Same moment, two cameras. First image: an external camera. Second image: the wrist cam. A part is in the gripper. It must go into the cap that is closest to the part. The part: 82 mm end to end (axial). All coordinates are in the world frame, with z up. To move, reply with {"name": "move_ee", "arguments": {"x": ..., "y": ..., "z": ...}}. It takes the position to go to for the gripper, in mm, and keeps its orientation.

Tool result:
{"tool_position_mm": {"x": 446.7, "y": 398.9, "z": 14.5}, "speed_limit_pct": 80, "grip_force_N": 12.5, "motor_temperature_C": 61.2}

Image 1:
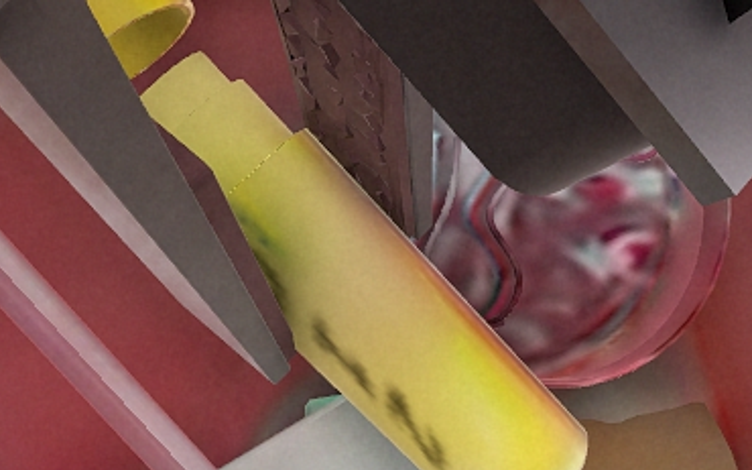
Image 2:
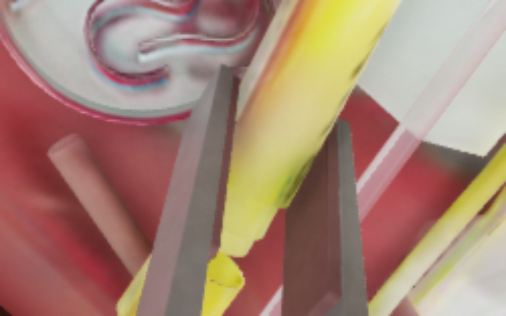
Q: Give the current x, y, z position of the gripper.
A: {"x": 446.7, "y": 398.9, "z": 14.5}
